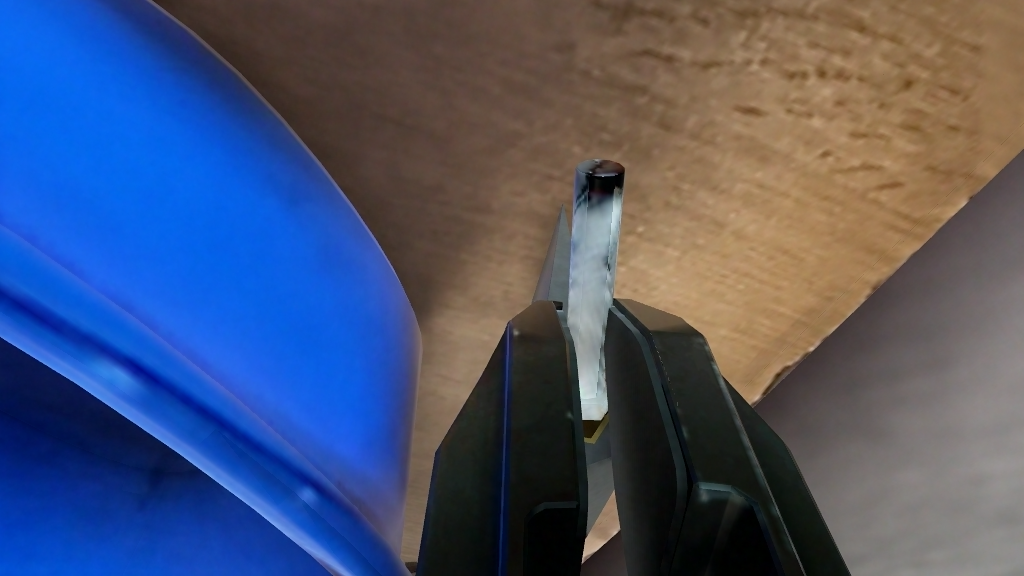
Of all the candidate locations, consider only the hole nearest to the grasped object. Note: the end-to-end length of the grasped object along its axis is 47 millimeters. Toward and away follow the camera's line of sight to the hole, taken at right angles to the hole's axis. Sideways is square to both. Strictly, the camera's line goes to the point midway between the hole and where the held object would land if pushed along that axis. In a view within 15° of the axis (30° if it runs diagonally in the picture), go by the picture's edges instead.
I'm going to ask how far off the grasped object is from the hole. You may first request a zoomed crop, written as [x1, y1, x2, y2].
[470, 220, 810, 560]
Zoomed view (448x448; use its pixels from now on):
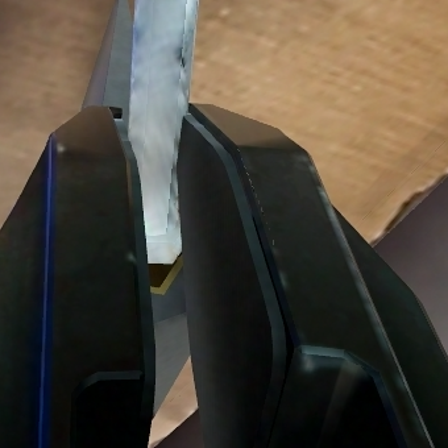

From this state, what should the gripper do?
Swing the grasped object's back end 14.8 deg to the right and 4.2 deg nearer to the camera, pivoting on its leading end. Shift the grasped object 2.1 mm to the left. Then push it straight in.

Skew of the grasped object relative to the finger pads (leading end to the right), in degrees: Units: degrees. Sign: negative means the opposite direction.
1.0
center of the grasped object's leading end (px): (148, 240)
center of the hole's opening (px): (131, 243)
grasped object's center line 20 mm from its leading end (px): (157, 124)
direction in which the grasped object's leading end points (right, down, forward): [0.00, 0.86, 0.52]
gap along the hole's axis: 1.8 mm
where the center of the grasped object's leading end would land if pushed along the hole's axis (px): (145, 248)
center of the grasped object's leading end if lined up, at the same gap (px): (134, 236)
